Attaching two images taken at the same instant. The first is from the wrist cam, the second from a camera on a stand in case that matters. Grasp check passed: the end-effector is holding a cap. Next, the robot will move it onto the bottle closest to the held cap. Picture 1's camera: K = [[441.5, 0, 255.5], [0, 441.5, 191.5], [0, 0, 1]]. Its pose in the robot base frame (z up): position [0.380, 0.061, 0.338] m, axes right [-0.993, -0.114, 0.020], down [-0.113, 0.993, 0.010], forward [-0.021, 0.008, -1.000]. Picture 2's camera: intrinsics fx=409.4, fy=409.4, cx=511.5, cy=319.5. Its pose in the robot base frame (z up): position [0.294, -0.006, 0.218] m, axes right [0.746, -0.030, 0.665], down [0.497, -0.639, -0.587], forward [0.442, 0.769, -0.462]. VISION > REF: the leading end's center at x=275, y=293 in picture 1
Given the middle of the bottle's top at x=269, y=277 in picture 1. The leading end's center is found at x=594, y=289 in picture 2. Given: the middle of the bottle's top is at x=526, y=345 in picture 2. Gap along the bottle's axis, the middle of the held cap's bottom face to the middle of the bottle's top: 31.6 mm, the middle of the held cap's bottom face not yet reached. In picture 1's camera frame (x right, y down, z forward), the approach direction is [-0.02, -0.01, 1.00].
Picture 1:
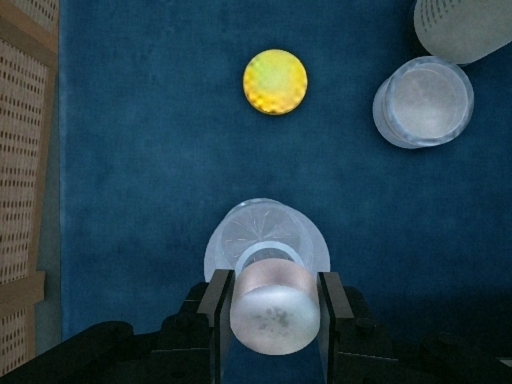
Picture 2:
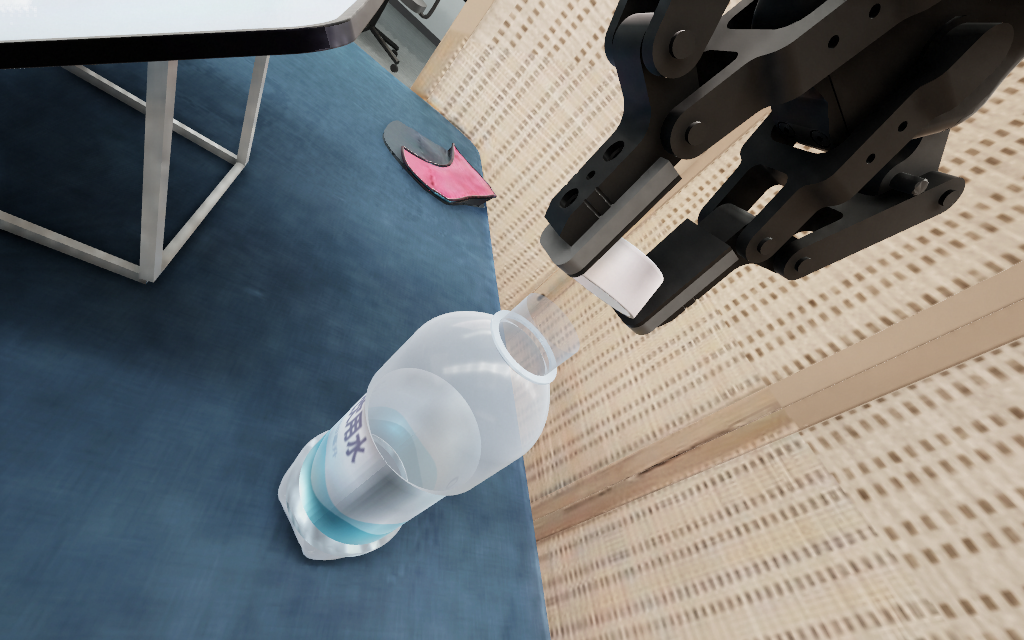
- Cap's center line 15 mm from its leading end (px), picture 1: x=274, y=322
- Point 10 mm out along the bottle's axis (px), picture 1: x=271, y=282
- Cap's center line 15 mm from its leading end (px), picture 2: x=624, y=251
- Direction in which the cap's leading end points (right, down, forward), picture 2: [-0.60, 0.79, 0.09]
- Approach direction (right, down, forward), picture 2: [-0.66, 0.59, 0.46]
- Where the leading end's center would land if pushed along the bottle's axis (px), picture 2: x=525, y=345
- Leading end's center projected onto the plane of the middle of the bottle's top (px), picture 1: x=270, y=275
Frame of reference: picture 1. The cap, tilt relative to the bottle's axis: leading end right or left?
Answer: Right
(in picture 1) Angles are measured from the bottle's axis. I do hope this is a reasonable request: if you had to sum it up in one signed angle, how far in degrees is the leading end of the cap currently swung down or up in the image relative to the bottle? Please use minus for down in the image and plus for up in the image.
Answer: +25°
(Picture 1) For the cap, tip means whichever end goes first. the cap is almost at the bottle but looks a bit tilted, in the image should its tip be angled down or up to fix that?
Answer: its tip should be angled down.
